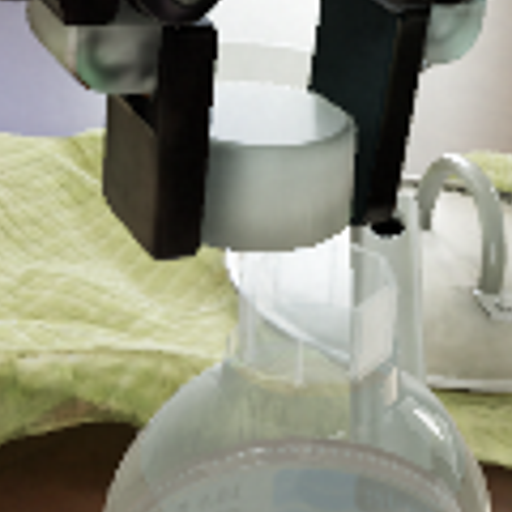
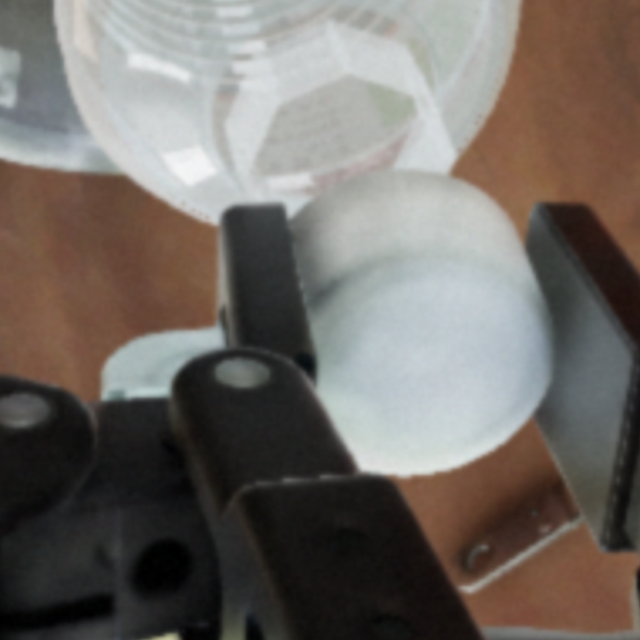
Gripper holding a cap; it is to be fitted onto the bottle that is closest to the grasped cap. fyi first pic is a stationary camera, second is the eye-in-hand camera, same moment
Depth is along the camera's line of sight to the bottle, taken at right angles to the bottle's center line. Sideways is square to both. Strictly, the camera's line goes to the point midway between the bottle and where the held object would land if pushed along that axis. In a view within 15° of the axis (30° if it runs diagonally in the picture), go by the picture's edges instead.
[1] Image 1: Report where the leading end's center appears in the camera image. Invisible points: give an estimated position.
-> [254, 212]

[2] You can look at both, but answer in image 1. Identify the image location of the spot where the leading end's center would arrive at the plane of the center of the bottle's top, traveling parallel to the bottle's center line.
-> [252, 246]

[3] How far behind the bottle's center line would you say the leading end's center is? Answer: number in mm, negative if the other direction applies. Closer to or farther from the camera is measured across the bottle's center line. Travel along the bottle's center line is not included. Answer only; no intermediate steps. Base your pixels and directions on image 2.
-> 13.1

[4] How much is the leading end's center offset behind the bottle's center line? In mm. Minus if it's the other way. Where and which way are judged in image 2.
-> 13.1

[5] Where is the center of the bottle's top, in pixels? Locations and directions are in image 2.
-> [346, 165]

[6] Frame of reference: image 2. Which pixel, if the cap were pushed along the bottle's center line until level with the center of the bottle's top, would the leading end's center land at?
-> [381, 259]

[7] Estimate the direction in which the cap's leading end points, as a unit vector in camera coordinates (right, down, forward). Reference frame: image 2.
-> [-0.01, -0.52, 0.85]

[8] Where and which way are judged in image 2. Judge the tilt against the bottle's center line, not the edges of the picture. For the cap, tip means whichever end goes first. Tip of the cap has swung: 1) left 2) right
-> 2

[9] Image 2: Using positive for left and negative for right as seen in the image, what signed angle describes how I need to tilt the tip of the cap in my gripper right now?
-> 2.6°

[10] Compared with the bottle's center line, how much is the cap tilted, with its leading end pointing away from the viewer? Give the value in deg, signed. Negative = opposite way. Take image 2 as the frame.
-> -0.9

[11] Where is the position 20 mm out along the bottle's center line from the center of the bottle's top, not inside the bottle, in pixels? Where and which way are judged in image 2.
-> [380, 251]

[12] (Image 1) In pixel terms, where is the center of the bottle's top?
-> [318, 273]

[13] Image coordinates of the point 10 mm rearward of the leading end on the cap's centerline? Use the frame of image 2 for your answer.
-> [406, 334]

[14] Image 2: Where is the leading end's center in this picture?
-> [391, 285]

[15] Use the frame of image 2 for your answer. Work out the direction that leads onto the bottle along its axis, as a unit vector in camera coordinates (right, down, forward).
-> [-0.05, -0.49, 0.87]
